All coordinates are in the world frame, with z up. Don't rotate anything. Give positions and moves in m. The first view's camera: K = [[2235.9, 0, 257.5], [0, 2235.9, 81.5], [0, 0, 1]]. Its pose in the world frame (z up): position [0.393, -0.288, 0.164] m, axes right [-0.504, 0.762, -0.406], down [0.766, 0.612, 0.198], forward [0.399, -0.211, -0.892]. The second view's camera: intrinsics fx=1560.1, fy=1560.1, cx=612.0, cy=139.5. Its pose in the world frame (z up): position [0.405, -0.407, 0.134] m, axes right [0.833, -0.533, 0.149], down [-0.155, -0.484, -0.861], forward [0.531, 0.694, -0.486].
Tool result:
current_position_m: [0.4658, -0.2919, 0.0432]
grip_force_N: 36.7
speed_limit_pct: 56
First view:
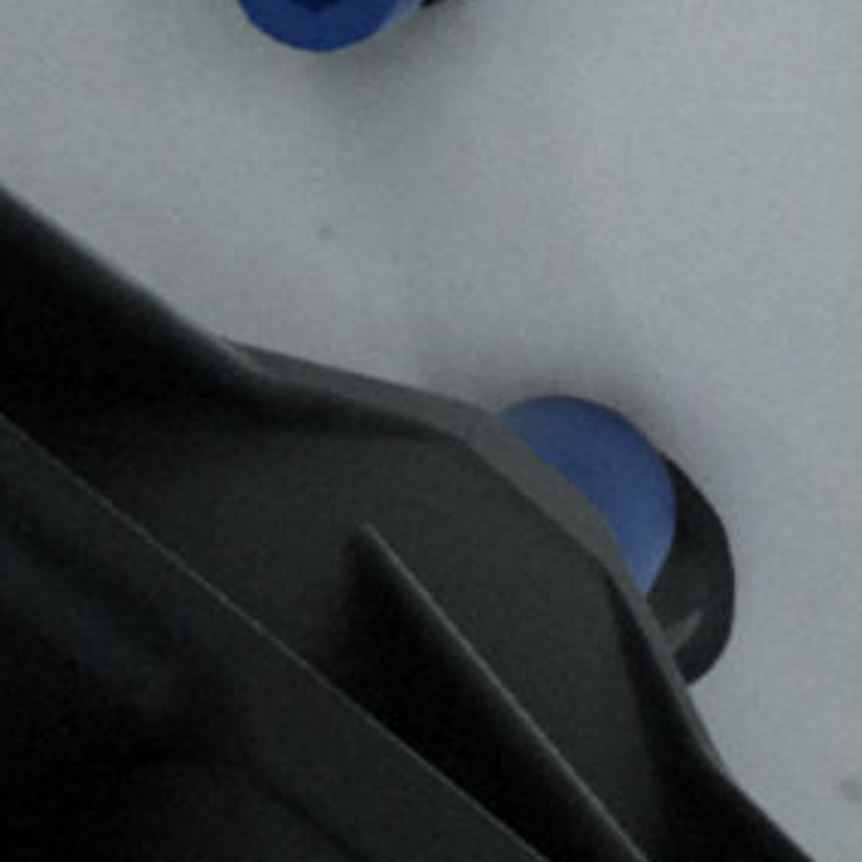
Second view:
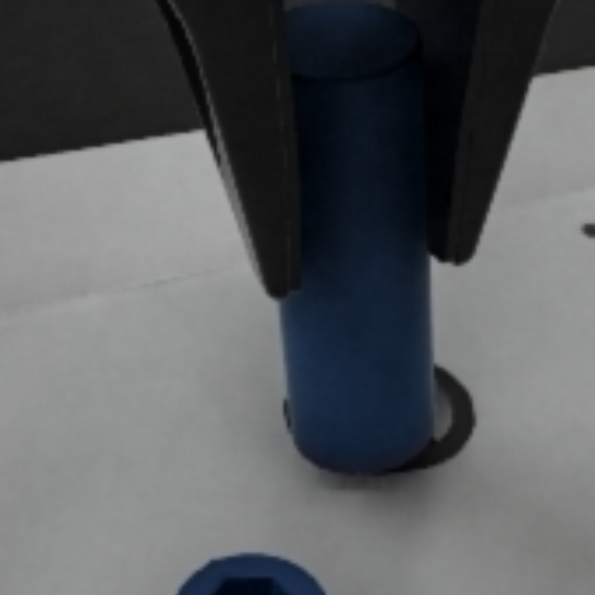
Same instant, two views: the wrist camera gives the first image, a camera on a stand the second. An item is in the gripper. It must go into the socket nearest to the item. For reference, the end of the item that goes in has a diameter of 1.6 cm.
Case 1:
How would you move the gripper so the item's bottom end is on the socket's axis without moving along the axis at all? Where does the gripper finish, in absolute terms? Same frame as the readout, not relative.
[0.4699, -0.2876, 0.0432]

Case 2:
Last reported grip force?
36.7 N
